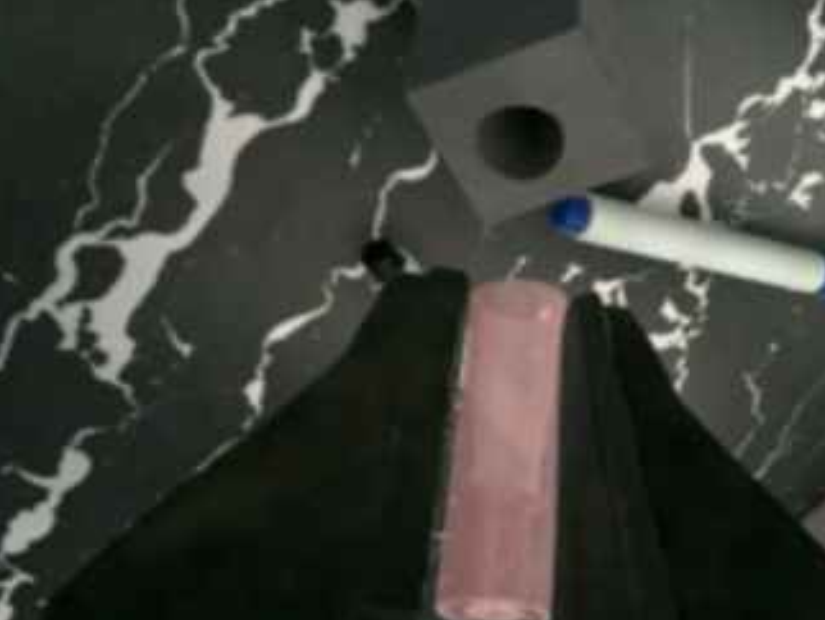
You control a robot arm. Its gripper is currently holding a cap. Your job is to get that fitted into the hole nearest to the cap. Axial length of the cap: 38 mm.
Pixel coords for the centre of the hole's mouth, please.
(519, 142)
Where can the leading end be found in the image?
(521, 300)
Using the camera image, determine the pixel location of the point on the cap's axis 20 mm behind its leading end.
(507, 455)
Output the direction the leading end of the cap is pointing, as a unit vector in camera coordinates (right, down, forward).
[0.08, -0.84, 0.54]
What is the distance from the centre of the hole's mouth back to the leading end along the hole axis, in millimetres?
41
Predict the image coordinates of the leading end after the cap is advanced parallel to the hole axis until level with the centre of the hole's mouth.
(532, 113)
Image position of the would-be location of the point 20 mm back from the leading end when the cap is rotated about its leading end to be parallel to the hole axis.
(513, 419)
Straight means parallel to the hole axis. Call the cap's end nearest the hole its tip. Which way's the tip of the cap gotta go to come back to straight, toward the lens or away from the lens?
Away
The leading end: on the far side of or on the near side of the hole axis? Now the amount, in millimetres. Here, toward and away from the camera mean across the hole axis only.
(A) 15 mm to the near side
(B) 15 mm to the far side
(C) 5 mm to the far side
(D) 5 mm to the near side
D
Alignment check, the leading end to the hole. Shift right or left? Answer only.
left
